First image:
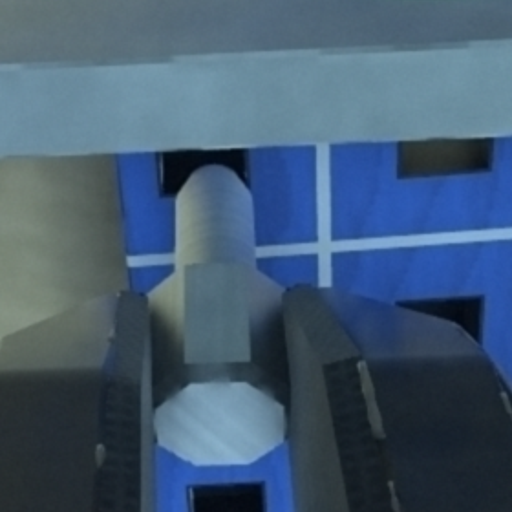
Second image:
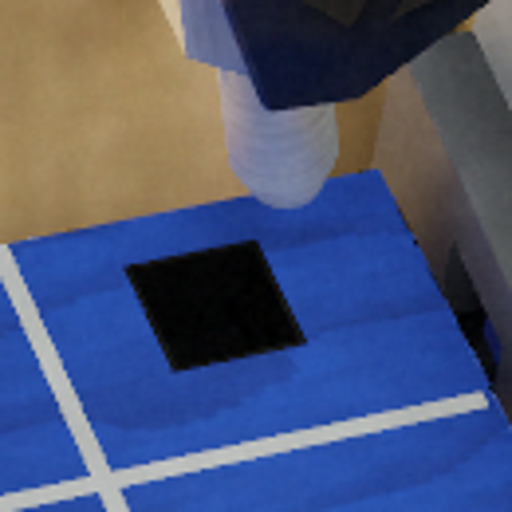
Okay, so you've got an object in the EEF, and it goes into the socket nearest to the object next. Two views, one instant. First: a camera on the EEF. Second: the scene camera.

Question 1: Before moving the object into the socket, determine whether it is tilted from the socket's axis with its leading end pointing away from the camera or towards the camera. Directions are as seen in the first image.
Towards

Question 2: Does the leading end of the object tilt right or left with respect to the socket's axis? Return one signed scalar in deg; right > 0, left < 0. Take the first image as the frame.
+2

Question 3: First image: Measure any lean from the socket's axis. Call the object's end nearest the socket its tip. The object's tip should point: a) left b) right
a

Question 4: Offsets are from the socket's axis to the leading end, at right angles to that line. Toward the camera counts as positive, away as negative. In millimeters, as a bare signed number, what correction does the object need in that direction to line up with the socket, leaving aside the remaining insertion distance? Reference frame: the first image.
-3

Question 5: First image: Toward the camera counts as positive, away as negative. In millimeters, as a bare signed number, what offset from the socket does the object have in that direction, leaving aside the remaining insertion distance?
3
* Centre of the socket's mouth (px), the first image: (201, 153)
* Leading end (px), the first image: (213, 181)
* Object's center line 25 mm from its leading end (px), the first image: (219, 404)
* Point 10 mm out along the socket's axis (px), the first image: (205, 206)
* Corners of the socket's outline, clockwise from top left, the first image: (155, 118), (242, 111), (246, 187), (162, 194)
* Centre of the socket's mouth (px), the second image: (215, 305)
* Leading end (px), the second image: (286, 183)
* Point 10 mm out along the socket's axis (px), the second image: (235, 192)
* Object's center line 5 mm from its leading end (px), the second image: (280, 127)
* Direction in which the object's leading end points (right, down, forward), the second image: [0.07, 0.59, 0.80]
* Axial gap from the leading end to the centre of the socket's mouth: 11 mm
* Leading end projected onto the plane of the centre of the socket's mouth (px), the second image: (263, 306)
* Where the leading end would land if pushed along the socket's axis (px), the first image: (209, 125)

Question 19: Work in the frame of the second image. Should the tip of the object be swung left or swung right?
It should be swung left.
